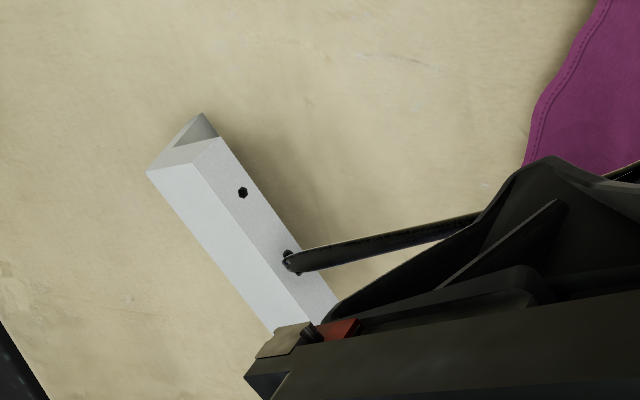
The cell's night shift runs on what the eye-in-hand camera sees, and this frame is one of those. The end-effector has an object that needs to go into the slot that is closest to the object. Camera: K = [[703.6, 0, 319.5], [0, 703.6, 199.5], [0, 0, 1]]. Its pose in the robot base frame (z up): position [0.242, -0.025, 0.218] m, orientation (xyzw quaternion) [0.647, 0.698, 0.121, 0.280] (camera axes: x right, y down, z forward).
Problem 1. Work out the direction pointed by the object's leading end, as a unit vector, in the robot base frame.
[0.61, -0.70, -0.38]

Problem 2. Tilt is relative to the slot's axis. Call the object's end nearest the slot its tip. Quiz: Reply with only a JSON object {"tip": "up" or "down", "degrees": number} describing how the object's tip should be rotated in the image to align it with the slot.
{"tip": "up", "degrees": 9}

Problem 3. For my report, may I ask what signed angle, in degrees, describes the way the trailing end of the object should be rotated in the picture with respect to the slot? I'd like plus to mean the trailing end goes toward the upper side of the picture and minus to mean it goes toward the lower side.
-9°

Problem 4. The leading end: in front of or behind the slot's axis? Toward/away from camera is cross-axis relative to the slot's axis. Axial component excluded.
in front

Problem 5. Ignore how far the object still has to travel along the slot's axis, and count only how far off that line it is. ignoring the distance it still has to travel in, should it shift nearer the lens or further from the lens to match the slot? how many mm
further from the lens, 7.3 mm

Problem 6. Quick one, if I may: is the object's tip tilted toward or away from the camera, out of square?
Away

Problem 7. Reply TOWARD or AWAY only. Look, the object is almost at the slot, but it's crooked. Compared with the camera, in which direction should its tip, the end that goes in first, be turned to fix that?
TOWARD

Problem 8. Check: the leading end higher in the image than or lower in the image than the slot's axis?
lower

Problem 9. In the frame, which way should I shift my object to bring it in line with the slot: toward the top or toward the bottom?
top

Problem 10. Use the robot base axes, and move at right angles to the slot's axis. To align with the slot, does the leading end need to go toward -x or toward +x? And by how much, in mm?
+x, 1.6 mm

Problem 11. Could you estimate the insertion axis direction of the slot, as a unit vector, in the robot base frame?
[0.48, -0.74, -0.47]
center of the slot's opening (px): (293, 262)
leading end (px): (284, 266)
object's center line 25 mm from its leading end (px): (324, 256)
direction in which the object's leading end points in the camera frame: [-0.59, 0.21, 0.78]
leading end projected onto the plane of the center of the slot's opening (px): (277, 266)
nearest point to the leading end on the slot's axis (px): (300, 262)
